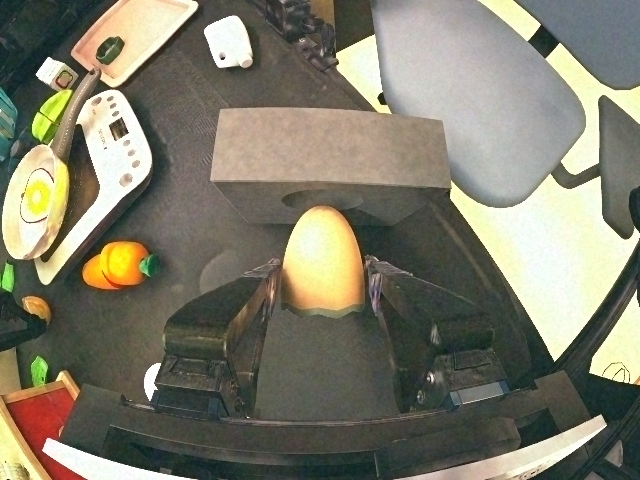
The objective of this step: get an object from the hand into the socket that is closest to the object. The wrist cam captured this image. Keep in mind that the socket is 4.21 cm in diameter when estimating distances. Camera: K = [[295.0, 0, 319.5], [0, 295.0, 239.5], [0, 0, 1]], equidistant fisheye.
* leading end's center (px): (322, 205)
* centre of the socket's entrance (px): (322, 201)
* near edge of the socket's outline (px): (322, 189)
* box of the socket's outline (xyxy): [281, 189, 362, 211]
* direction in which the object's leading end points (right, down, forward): [0.00, -1.00, -0.03]
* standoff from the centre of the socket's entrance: 3 mm
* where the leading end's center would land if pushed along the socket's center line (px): (322, 199)
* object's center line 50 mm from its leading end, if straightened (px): (321, 307)
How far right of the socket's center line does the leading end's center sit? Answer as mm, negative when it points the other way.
0
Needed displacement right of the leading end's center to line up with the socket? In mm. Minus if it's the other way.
0
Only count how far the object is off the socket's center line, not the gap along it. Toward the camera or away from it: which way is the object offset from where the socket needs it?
Toward
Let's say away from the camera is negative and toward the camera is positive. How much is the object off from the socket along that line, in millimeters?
+5 mm
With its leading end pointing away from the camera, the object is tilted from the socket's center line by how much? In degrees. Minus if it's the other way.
-10
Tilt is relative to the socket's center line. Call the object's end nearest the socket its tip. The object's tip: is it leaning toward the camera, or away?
toward
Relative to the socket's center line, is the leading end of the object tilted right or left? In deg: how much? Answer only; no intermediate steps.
left, 1°
